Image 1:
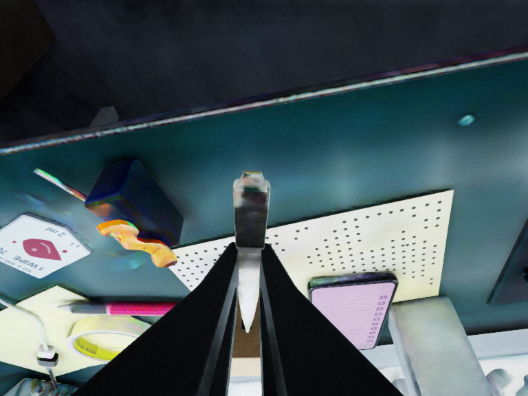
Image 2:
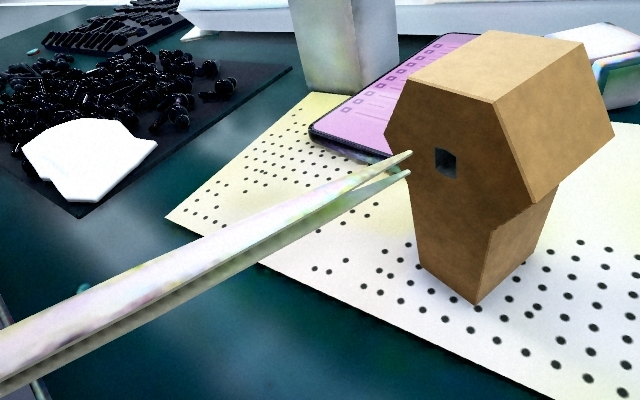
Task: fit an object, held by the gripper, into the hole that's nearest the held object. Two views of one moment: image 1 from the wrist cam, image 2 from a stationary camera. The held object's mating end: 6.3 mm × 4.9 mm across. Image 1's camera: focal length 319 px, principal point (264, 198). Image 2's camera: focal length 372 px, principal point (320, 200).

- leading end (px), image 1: (247, 327)
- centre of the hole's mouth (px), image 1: (247, 323)
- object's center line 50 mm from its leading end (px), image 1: (248, 299)
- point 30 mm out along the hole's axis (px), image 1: (248, 300)
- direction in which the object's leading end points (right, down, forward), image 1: [-0.05, 0.59, 0.81]
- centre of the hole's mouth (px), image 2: (445, 162)
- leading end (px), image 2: (410, 161)
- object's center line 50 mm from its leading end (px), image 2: (216, 255)
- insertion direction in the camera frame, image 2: [0.80, -0.51, 0.32]
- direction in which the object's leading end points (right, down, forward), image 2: [0.82, -0.39, 0.43]
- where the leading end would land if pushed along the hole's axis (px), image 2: (444, 138)
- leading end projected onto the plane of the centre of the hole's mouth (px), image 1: (247, 335)

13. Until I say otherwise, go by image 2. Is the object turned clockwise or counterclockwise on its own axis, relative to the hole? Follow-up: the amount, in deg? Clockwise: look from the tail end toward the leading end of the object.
clockwise, 1.6°

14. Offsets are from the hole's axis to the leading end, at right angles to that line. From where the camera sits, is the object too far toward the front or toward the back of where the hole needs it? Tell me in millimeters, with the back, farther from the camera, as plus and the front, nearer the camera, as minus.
-5 mm

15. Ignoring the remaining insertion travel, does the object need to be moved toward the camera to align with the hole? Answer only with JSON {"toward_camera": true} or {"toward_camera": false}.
{"toward_camera": false}

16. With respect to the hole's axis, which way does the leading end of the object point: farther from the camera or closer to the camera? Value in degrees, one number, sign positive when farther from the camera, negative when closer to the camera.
7.2

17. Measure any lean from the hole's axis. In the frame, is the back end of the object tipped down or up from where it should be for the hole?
up

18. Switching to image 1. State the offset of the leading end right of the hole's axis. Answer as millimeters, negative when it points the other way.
0
